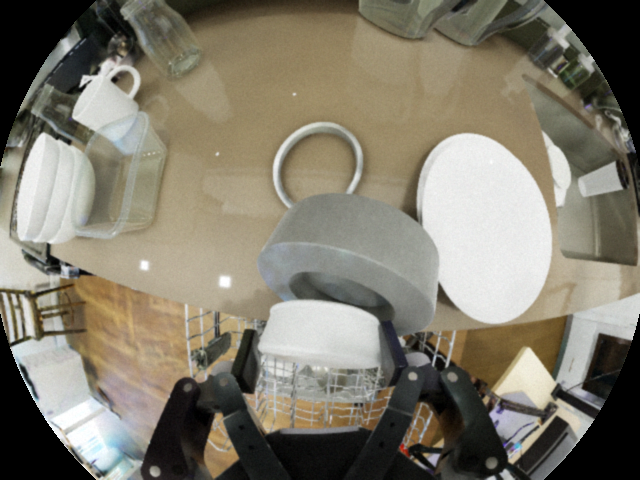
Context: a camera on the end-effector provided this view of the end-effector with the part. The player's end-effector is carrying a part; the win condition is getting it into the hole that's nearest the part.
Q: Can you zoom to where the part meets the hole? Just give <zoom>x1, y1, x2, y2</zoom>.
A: <zoom>260, 210, 490, 440</zoom>
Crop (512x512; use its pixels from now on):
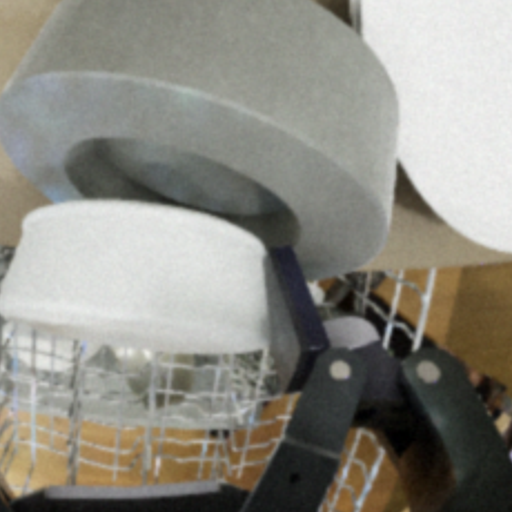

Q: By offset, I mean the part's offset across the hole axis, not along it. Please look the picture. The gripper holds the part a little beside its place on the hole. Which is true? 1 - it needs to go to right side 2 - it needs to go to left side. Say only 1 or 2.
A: 1

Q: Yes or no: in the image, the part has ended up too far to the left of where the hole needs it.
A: Yes

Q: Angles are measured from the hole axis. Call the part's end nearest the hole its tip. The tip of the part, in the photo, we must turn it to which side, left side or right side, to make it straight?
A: right

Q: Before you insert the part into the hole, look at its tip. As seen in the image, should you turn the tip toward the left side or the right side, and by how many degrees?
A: The right side, 13 degrees
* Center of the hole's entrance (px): (177, 208)
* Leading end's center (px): (144, 241)
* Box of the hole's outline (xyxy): [63, 137, 300, 258]
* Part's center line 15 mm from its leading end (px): (137, 291)
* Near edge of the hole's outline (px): (200, 155)
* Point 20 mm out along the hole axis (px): (154, 270)
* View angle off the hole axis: 69°
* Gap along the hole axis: 0.013 m
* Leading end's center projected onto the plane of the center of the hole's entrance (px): (159, 201)
